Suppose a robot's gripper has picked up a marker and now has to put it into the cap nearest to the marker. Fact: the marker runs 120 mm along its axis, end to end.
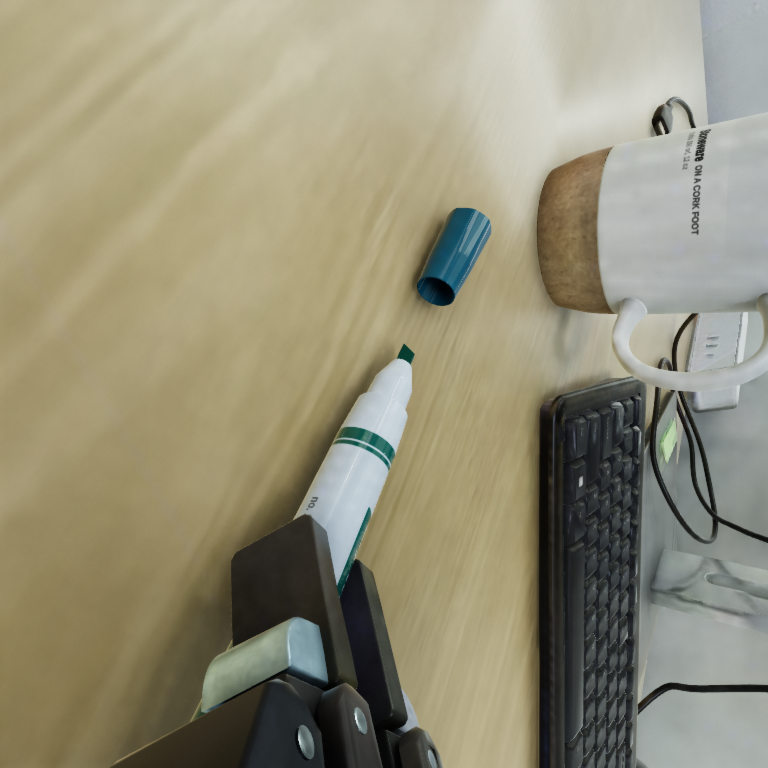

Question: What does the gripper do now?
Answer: Swing the marker's back end 5° away from the camera, pivoting on its leading end. Then guide it straight in.
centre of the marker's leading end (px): [407, 346]
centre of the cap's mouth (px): [435, 291]
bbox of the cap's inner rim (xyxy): [417, 277, 453, 305]
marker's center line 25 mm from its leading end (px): [378, 409]
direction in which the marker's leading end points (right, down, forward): [0.35, -0.76, 0.55]
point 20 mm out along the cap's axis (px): [413, 335]
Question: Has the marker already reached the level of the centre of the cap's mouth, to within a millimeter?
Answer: no
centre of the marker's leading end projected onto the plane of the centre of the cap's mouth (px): [435, 290]
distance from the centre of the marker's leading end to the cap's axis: 0.06 cm
